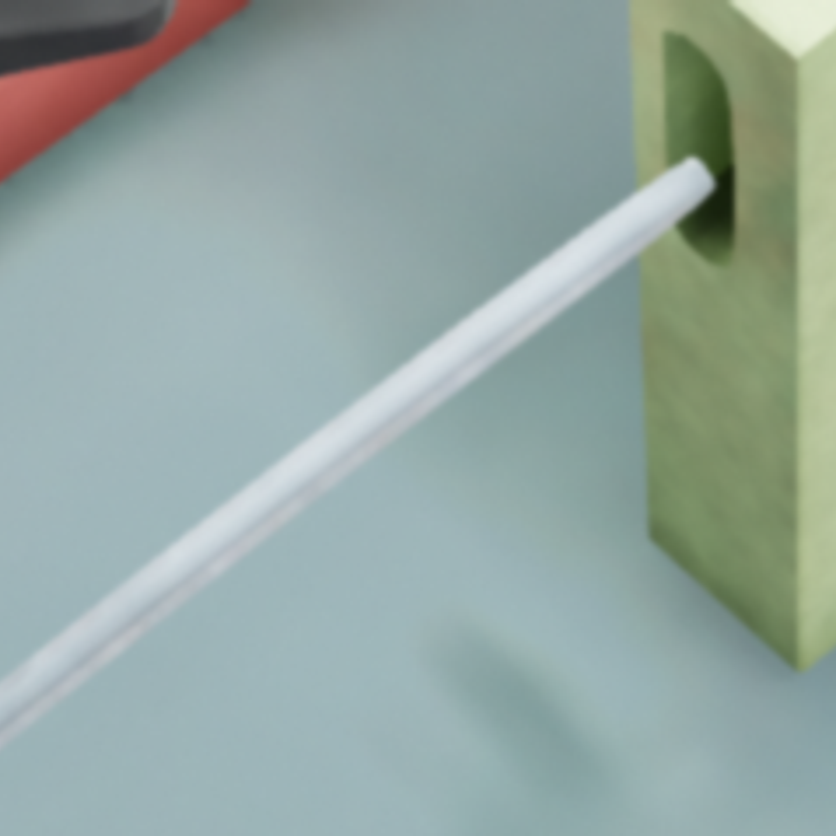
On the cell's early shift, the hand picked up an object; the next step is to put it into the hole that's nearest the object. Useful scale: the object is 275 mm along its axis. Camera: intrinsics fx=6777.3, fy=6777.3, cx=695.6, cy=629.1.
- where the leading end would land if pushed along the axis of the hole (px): (725, 157)
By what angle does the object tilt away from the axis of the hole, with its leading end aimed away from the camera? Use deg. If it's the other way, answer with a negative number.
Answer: +0.6
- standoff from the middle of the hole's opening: 2 mm
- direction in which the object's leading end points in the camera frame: [0.73, -0.59, 0.35]
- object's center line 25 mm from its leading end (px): (422, 391)
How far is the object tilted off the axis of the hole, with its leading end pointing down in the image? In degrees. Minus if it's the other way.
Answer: +0.4
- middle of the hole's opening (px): (699, 154)
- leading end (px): (701, 176)
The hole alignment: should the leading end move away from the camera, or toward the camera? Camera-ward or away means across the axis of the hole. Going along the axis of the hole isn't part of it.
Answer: away
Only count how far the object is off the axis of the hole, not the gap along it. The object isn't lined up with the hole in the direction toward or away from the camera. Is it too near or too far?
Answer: Too near
